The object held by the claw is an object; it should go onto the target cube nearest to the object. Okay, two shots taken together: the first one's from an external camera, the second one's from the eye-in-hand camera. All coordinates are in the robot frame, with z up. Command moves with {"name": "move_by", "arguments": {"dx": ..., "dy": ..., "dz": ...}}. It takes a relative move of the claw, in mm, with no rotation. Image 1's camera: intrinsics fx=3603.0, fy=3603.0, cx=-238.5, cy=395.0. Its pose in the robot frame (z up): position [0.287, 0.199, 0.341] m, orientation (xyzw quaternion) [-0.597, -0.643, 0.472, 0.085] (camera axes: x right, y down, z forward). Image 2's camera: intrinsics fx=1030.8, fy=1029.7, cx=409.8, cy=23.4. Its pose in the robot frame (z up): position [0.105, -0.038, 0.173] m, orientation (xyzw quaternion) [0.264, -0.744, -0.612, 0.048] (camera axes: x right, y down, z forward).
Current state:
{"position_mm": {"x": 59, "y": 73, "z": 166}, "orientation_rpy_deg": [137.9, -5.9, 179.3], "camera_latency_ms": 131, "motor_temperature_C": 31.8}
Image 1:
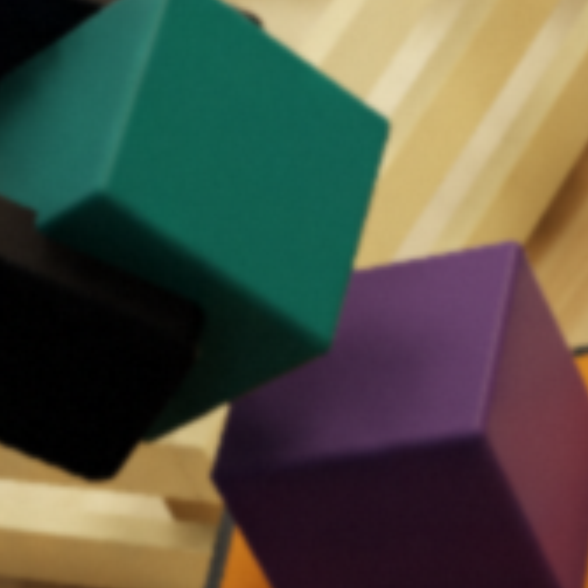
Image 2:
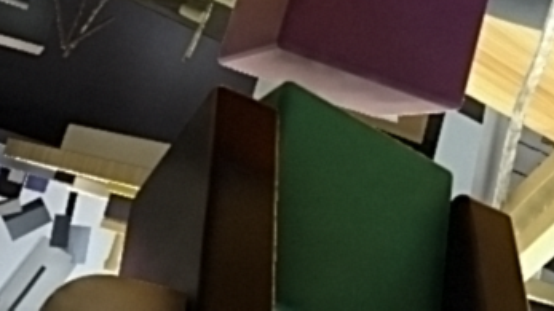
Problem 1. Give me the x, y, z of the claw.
{"x": 59, "y": 73, "z": 166}
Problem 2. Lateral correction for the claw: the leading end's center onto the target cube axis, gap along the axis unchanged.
{"name": "move_by", "arguments": {"dx": -2, "dy": 4, "dz": 0}}
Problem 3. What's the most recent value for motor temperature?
31.8 C
